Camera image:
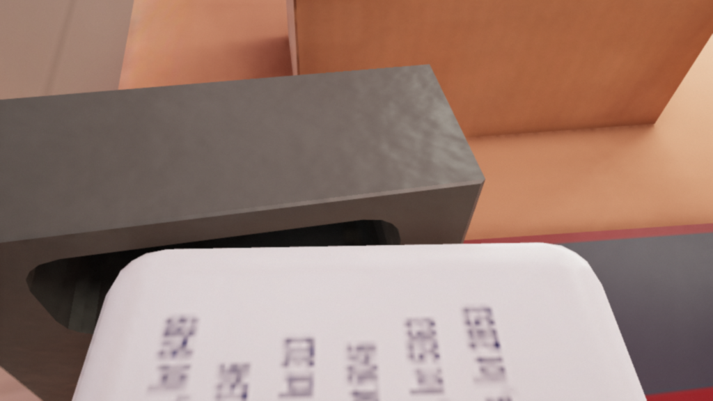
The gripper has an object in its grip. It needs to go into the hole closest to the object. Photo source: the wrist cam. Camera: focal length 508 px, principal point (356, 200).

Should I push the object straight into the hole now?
No. Swing the object's rear end 10° to the right, pivoting on its leading end. Move the object 21.6 mm to the left and 20.0 mm away from the viewer. Then slide it straight in.
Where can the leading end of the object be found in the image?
(355, 274)
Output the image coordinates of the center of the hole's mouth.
(230, 280)
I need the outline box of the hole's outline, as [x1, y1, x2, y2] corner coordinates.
[29, 219, 398, 333]
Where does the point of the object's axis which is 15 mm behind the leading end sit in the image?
(357, 367)
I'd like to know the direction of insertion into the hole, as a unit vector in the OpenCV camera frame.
[-0.19, -0.75, 0.63]
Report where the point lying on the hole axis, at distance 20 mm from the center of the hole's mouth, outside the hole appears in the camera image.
(234, 377)
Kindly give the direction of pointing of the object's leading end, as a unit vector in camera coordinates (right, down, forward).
[-0.03, -0.77, 0.64]
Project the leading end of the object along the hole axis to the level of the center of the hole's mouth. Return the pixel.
(338, 202)
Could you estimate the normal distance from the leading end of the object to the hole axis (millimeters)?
29.5 mm
